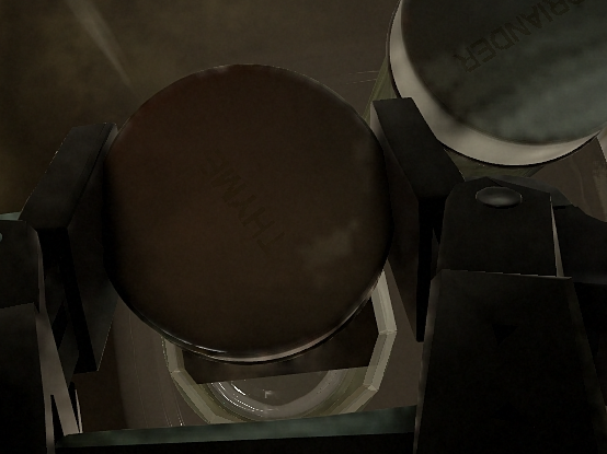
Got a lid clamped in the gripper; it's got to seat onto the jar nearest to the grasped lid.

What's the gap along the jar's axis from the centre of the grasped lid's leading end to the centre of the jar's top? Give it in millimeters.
Unclear from nearly end-on: about 0 to 12 mm. A side view would help.
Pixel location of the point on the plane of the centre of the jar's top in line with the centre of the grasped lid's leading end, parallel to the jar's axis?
(249, 226)
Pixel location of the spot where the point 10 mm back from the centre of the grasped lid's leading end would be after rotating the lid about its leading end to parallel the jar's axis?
(247, 210)
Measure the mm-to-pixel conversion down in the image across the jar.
6.3
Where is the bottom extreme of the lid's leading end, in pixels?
(248, 365)
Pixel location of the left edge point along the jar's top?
(160, 321)
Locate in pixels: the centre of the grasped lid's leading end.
(248, 223)
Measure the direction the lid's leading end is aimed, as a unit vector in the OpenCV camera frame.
[0.05, 0.24, 0.97]
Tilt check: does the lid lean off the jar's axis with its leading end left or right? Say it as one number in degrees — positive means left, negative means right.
-2
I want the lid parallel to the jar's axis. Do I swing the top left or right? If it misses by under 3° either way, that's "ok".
ok
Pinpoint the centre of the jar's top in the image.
(278, 321)
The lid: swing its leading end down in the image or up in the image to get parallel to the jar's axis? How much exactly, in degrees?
up, 1°
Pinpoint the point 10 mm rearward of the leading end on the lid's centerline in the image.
(244, 209)
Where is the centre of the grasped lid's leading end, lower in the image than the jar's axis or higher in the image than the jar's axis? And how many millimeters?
higher, 15.4 mm
